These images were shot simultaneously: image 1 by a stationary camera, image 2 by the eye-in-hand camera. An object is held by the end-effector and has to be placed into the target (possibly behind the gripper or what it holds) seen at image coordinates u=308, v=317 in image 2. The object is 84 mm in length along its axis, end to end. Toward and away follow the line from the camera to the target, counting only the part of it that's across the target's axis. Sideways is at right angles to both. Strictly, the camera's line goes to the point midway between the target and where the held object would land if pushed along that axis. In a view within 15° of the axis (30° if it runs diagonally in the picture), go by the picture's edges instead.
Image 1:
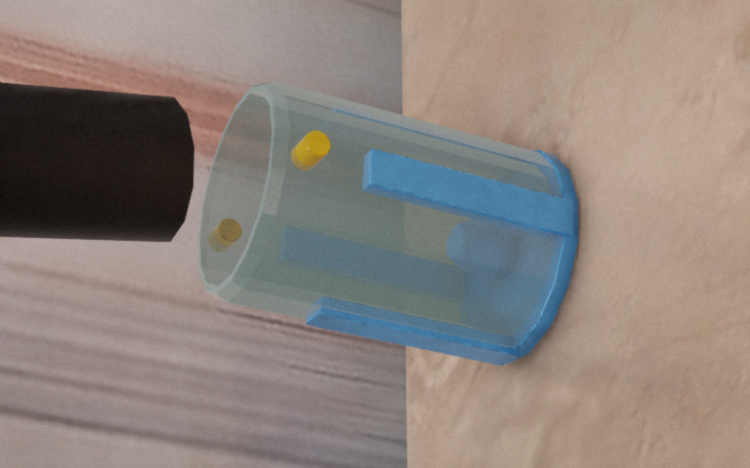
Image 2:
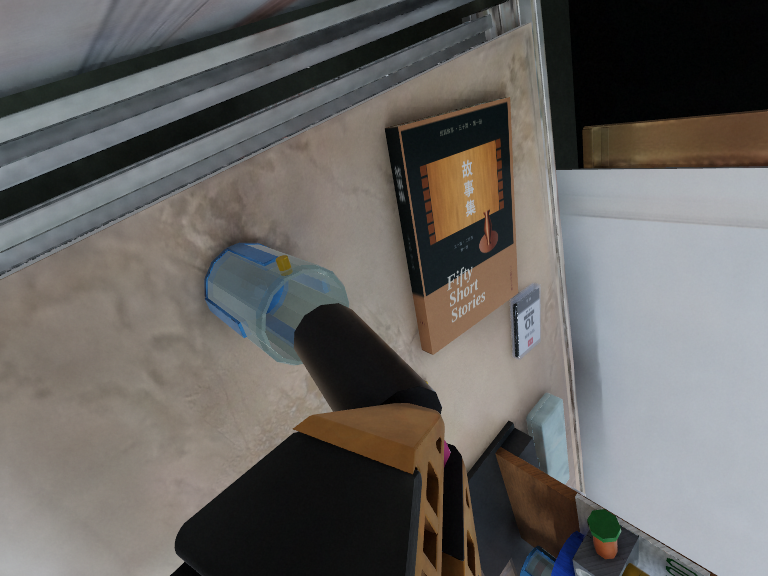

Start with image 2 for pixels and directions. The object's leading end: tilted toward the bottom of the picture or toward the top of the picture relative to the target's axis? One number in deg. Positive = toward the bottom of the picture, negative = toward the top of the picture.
-12
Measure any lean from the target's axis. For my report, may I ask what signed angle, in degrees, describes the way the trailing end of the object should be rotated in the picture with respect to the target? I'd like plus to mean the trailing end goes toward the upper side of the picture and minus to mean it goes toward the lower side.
+12°
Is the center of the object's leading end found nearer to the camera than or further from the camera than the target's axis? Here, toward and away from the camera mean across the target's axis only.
Further
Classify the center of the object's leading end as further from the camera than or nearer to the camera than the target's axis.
Further
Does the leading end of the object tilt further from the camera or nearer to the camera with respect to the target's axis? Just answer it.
Further
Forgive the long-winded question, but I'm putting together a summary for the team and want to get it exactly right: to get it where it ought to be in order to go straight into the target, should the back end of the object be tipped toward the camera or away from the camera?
Away
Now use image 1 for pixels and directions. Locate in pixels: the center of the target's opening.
[234, 188]
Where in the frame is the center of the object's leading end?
[166, 170]
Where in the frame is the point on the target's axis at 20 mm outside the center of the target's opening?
[150, 168]
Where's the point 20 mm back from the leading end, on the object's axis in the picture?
[79, 165]
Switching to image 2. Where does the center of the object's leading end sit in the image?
[327, 334]
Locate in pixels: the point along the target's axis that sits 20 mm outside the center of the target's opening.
[330, 329]
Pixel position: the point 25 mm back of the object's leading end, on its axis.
[349, 362]
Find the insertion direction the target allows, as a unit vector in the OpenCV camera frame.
[-0.64, -0.22, 0.73]
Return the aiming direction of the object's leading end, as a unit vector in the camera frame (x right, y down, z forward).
[-0.48, -0.37, 0.80]
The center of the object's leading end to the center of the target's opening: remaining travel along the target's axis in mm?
17 mm
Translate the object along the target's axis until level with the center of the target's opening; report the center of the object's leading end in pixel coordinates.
[308, 324]
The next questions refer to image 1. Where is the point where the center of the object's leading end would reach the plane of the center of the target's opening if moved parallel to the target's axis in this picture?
[239, 188]
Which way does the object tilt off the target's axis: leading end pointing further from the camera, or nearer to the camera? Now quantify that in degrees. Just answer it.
Further, 9°
